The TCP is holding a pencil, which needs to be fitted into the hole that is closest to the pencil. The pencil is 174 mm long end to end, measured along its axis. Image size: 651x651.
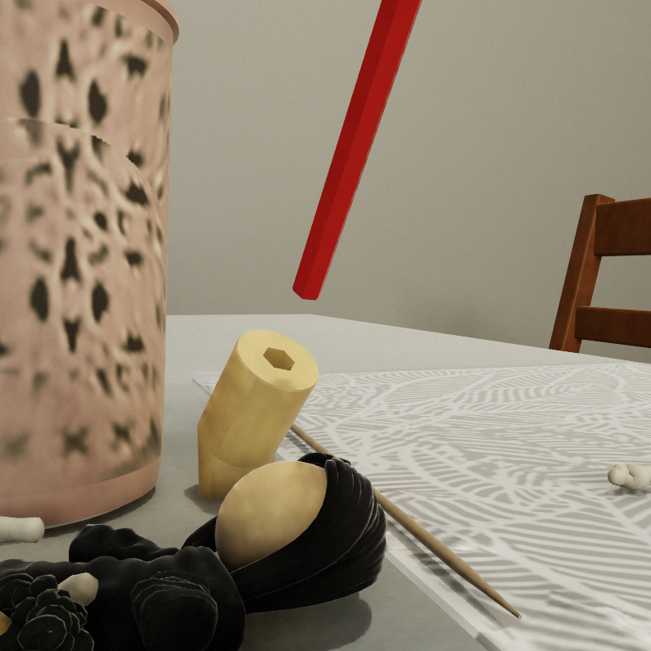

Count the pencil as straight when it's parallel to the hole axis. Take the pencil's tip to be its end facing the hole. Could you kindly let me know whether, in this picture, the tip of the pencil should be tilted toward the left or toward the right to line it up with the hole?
The tip should be tilted toward the left.
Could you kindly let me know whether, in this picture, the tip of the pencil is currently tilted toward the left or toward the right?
The tip is tilted toward the right.
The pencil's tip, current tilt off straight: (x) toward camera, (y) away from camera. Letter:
y
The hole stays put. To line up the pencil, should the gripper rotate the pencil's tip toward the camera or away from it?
Rotate the tip 7° toward the camera.
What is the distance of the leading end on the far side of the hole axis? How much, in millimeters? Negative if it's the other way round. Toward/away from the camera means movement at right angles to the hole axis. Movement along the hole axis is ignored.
1.7
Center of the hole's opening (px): (279, 358)
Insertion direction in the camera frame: [-0.45, 0.70, 0.56]
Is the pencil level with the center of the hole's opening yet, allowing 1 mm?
No
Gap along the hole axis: 19.6 mm
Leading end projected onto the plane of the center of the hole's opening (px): (274, 352)
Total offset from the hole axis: 2.4 mm
